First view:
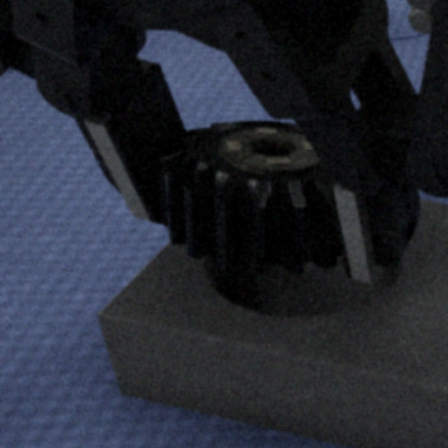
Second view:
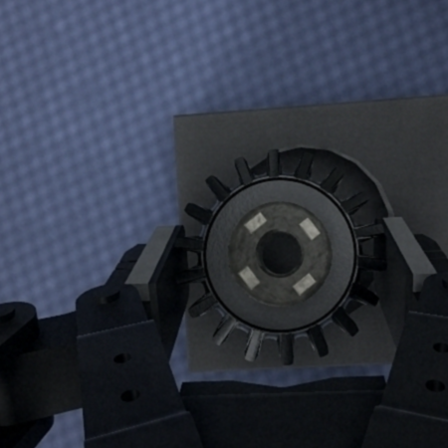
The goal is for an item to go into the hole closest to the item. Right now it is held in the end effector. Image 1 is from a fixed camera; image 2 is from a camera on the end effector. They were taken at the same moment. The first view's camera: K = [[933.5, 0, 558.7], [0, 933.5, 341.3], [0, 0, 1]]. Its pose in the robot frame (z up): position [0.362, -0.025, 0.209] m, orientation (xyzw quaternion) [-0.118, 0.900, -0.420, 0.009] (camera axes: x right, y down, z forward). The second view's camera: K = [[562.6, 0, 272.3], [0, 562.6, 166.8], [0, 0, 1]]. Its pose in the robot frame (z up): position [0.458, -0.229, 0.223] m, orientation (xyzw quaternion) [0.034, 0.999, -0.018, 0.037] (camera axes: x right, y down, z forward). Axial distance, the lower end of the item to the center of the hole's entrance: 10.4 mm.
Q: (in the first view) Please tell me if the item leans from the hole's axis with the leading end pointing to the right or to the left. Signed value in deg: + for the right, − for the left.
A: -7

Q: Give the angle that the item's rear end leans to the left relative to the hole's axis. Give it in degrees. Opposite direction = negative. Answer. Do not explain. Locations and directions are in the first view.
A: -7
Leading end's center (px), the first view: (271, 227)
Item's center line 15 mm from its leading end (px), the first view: (272, 174)
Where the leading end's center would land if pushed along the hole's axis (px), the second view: (282, 251)
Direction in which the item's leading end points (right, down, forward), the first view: [-0.18, 0.83, 0.54]

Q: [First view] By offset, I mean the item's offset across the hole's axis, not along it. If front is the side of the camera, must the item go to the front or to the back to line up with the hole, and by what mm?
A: To the back, 1 mm.

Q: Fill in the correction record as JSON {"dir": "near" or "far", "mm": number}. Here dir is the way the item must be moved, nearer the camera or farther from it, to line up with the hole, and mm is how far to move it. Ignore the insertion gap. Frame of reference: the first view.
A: {"dir": "far", "mm": 1}
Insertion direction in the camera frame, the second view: [0.08, 0.03, 1.00]
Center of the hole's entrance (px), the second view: (304, 234)
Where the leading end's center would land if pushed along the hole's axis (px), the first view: (275, 259)
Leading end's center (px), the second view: (280, 255)

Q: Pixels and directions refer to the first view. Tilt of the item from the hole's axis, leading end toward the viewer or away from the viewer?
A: Toward
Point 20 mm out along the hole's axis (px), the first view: (300, 191)
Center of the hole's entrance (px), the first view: (307, 255)
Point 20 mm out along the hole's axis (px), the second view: (303, 240)
